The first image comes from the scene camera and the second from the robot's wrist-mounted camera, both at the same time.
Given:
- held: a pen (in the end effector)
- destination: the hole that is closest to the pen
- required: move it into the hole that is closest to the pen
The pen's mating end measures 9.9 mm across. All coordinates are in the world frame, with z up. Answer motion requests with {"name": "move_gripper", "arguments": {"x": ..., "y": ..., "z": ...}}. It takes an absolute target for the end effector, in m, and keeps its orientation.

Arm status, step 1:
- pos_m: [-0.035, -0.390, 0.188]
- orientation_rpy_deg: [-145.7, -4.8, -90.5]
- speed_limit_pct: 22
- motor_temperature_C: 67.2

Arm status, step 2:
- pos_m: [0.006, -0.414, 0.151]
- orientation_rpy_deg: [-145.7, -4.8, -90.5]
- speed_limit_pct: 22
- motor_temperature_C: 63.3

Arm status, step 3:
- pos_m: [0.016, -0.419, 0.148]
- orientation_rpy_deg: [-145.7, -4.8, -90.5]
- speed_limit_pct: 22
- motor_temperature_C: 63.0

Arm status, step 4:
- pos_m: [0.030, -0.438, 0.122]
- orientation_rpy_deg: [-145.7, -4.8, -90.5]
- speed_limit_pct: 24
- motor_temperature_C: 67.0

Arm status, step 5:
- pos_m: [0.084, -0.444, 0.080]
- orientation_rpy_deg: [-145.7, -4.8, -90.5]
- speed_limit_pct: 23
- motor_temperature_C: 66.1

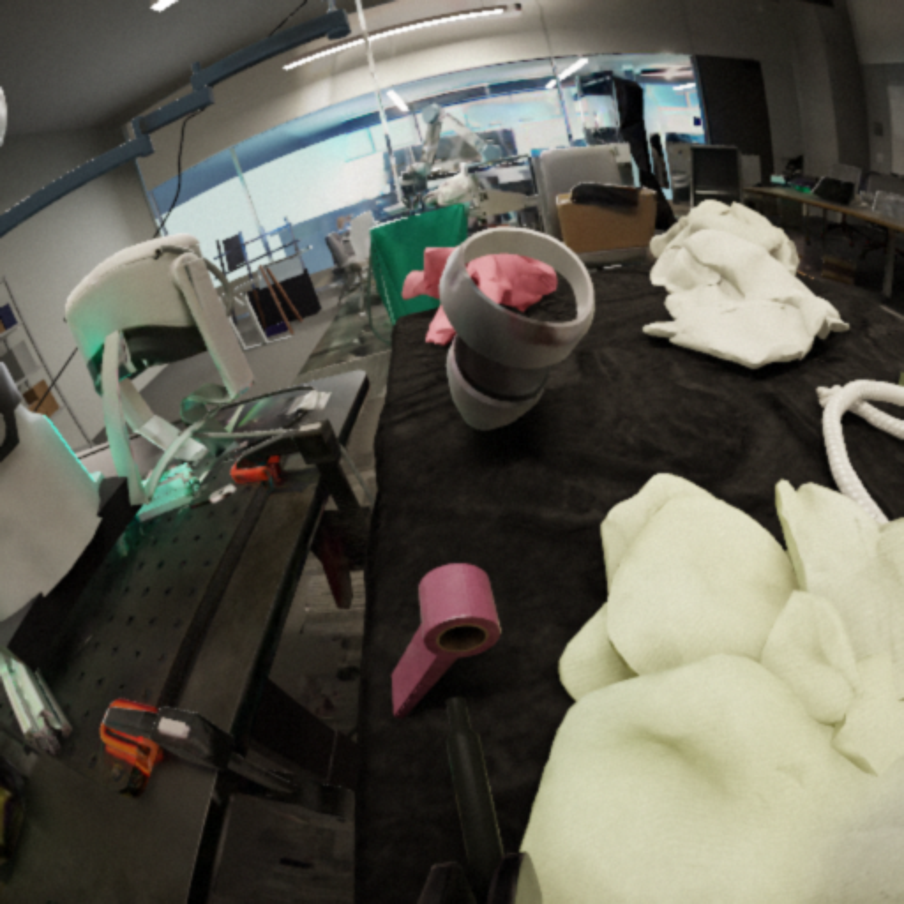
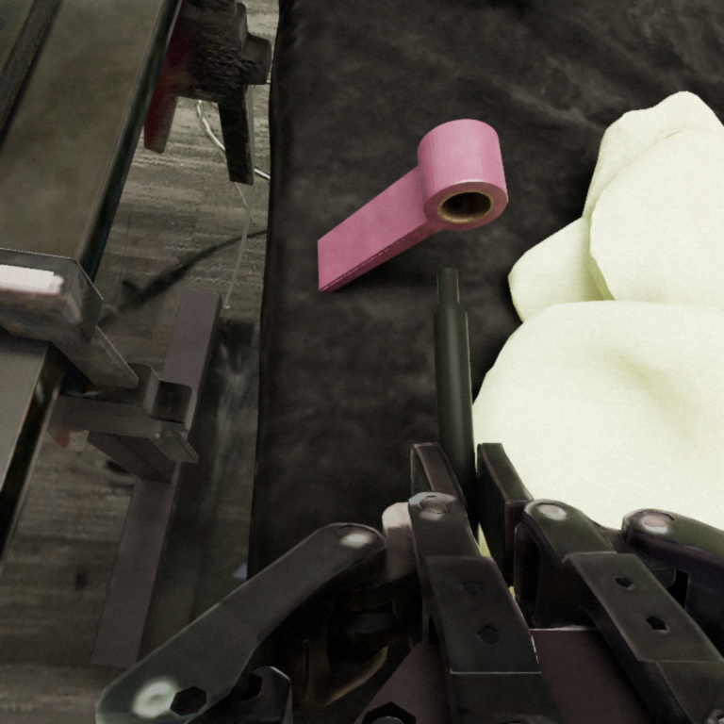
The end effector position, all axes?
[0.084, -0.444, 0.080]

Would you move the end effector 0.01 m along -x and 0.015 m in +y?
{"name": "move_gripper", "arguments": {"x": 0.074, "y": -0.429, "z": 0.080}}

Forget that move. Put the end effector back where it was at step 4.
{"name": "move_gripper", "arguments": {"x": 0.030, "y": -0.438, "z": 0.122}}
